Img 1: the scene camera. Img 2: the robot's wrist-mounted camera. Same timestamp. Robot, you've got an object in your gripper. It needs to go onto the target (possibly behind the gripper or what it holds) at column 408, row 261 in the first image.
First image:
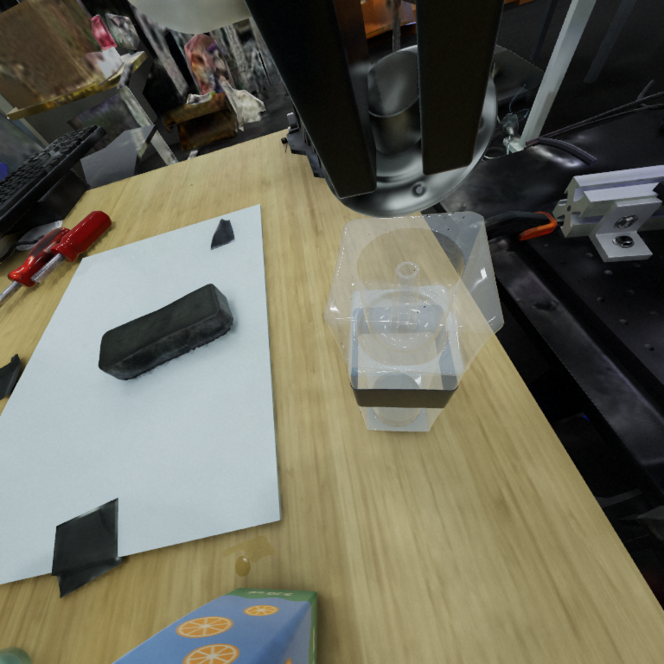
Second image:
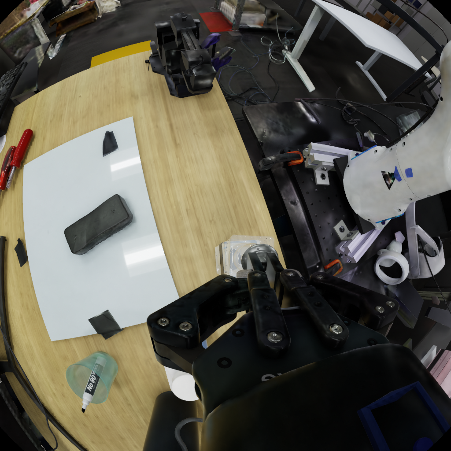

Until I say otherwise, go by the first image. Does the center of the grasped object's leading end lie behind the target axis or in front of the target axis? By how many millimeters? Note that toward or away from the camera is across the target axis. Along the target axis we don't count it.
in front, 2.7 mm

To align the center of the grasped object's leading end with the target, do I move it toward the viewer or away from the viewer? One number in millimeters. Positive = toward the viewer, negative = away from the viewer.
-2.7

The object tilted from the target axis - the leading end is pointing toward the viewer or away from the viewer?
away

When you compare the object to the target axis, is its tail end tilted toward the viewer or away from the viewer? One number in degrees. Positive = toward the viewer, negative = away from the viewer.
29

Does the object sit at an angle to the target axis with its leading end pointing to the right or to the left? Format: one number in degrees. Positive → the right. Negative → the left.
6

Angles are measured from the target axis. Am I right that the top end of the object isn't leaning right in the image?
Yes

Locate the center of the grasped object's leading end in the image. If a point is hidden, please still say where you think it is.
[399, 135]

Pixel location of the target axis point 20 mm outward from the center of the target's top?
[413, 198]

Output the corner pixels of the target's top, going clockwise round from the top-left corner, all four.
[344, 217], [483, 208], [508, 329], [321, 322]

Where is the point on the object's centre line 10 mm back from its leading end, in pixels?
[392, 84]

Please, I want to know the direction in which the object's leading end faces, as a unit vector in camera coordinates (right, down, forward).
[0.35, 0.04, 0.94]

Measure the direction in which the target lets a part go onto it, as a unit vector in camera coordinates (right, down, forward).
[0.19, 0.51, 0.84]

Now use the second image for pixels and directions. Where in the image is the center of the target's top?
[253, 258]

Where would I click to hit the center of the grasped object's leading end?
[260, 260]

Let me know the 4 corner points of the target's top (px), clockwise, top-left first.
[231, 234], [274, 236], [274, 281], [229, 281]

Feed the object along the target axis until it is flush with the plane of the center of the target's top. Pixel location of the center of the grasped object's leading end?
[249, 261]

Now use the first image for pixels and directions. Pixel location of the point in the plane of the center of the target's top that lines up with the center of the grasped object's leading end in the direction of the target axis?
[395, 267]

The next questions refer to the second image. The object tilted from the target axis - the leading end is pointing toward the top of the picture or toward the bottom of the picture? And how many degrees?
up, 29 degrees

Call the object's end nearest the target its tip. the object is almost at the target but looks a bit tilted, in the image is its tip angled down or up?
its tip is angled up.

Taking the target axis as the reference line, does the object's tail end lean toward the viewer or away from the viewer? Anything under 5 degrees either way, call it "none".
toward

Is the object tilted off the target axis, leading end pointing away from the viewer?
yes

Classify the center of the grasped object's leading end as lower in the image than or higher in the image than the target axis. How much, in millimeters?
lower, 2.5 mm

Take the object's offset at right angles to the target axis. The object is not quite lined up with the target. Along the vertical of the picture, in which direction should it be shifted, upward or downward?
Upward
